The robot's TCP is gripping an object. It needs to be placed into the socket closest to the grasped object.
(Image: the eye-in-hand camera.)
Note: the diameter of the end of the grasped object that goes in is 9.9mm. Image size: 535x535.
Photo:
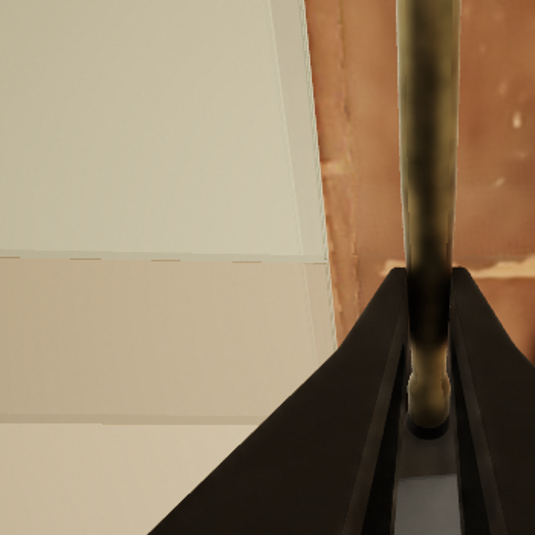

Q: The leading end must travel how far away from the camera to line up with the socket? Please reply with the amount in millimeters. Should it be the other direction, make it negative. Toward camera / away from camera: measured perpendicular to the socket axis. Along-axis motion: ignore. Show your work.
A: Leading end at [429, 411], socket at [427, 420]
Gap along the axis ≈ 2.7 mm
Pushed straight in, it lands at [427, 418]
Its miss has a component of 1.3 px away from the camera
Scale that way ≈ 3.44 px/mm
Offset = 1.3 / 3.44 = 0.4 mm
Final answer: -0.4
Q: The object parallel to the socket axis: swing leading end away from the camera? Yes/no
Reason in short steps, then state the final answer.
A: If it were straight, the object would be seen about 39° from end-on
It's seen about 36° from end-on
Its rear end leans 39 - 36 = 3° toward the camera, so its leading end points away from the camera
Final answer: no
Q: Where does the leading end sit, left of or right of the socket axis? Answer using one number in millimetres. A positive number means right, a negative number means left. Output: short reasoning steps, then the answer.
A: Leading end at [429, 411], socket at [427, 420]
Gap along the axis ≈ 2.7 mm
Pushed straight in, it lands at [427, 418]
Its miss has a component of 0.0 px left
Scale that way ≈ 4.05 px/mm
Offset = 0.0 / 4.05 = 0.0 mm
Final answer: 0.0
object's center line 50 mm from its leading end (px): [428, 248]
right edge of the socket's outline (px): [449, 423]
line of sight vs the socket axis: 38 deg
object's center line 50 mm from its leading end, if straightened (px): [456, 241]
